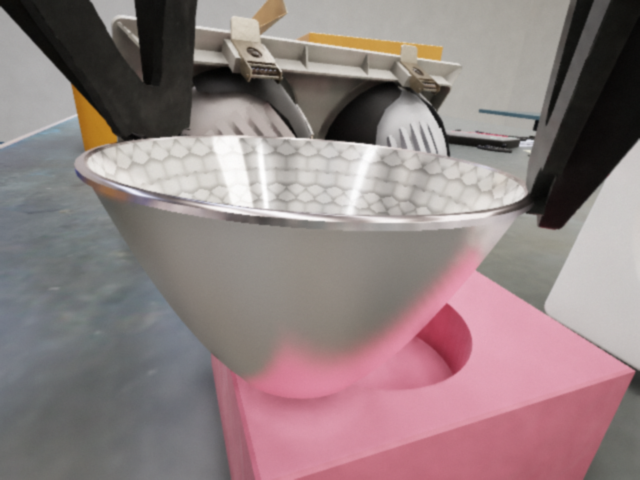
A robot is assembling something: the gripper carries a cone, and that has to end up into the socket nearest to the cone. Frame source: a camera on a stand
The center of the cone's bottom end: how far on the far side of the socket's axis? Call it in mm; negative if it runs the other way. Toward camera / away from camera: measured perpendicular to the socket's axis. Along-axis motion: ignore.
-24
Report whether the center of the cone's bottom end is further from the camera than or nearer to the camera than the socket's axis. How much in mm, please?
Nearer, 24 mm
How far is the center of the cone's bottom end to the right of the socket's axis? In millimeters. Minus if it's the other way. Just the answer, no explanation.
-17
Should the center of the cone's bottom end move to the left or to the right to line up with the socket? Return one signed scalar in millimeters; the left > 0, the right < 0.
-17
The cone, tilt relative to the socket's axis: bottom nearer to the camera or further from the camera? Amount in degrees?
Nearer, 2°
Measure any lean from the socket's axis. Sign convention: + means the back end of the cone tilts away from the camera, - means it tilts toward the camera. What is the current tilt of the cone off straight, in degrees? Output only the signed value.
+2
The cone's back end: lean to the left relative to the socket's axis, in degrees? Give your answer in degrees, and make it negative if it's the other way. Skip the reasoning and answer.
0
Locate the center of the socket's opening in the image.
(370, 317)
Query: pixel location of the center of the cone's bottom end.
(299, 347)
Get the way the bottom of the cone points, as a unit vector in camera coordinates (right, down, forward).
[-0.07, 0.94, 0.35]
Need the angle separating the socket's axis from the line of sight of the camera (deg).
57°
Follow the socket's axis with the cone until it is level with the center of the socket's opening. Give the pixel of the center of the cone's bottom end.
(298, 368)
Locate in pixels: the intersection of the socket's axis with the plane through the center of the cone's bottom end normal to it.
(373, 299)
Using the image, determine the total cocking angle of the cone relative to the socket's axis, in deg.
2°
